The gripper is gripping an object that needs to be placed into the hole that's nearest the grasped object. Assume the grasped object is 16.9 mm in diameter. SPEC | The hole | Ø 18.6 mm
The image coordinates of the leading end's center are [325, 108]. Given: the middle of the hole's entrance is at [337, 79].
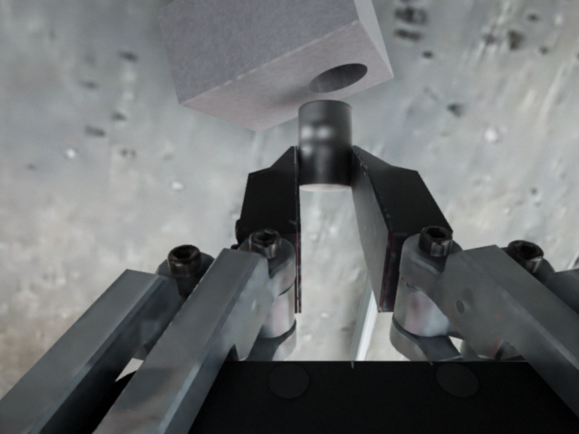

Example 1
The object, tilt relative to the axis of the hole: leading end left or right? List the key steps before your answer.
Leading end at [325, 108]
20 mm back along its center line: [324, 171]
If it were straight, that would be at [342, 169]
The difference has a component of 17.4 px left
At about 3.26 px/mm, that's 17.4 / 3.26 = 5.3 mm
Its tail end leans asin(5.3 / 20) = 15° that way, so its leading end points right
=> Right

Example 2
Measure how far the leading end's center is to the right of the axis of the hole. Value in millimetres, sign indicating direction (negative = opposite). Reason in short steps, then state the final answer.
Leading end at [325, 108], hole at [337, 79]
Gap along the axis ≈ 7.2 mm
Pushed straight in, it lands at [319, 86]
Its miss has a component of 19.8 px left
Scale that way ≈ 3.27 px/mm
Offset = 19.8 / 3.27 = 6.1 mm
=> -6.1

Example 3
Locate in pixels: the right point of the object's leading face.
[352, 107]

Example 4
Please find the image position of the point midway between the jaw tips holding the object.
[322, 153]

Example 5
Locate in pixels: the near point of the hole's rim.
[335, 67]

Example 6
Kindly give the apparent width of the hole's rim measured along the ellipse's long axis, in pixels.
62

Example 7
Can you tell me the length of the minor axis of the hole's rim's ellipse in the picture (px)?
23

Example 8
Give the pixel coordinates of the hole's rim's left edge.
[308, 88]

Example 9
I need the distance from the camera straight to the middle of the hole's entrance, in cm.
13.7 cm

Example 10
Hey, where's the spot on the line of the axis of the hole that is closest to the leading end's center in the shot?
[343, 101]
